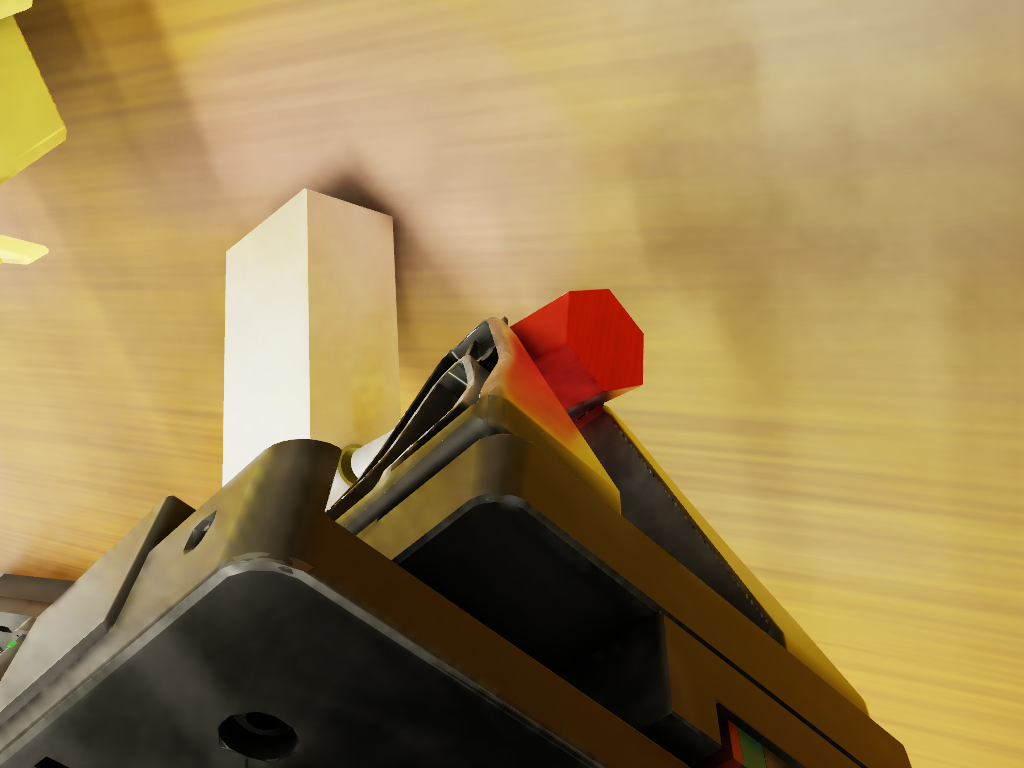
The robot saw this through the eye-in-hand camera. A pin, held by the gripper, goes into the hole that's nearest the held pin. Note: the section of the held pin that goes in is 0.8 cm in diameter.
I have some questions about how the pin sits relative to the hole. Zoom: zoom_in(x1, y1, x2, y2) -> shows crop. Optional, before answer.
zoom_in(310, 420, 410, 520)
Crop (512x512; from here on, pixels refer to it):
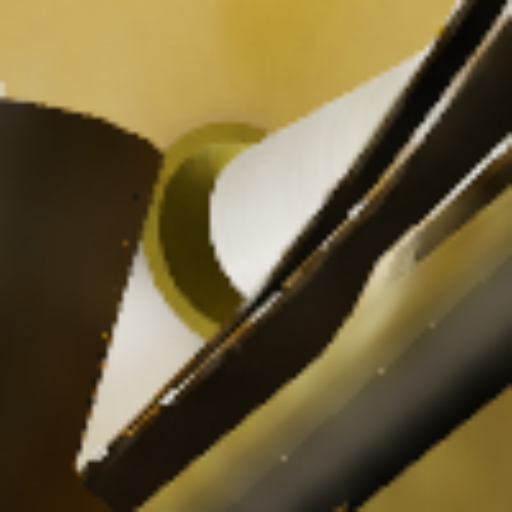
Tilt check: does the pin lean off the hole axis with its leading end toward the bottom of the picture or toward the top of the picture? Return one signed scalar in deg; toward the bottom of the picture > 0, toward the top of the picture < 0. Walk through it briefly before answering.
Leading end at (271, 239)
10 mm back along its center line: (395, 174)
If it were straight, that would be at (403, 188)
The difference has a component of 16.1 px toward the top of the picture
At about 23.52 px/mm, that's 16.1 / 23.52 = 0.7 mm
Its back end leans asin(0.7 / 10) = 4° that way, so its leading end points toward the bottom of the picture
Final answer: +4
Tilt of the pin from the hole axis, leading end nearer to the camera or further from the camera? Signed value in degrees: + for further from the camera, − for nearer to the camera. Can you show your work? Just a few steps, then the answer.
If it were straight, the pin would be seen about 36° from end-on
It's seen about 36° from end-on
Its back end leans 36 - 36 = 0°
Final answer: 0
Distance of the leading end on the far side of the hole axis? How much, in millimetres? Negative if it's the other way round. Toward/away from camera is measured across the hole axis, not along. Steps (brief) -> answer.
Leading end at (271, 239), hole at (242, 237)
Gap along the axis ≈ 2.8 mm
Pushed straight in, it lands at (236, 253)
Its miss has a component of 11.3 px nearer to the camera
Scale that way ≈ 18.56 px/mm
Offset = 11.3 / 18.56 = 0.6 mm
Final answer: -0.6
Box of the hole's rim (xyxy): [158, 142, 323, 332]
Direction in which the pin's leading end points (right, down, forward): [-0.64, 0.34, 0.69]
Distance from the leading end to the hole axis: 0.8 mm
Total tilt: 4 deg
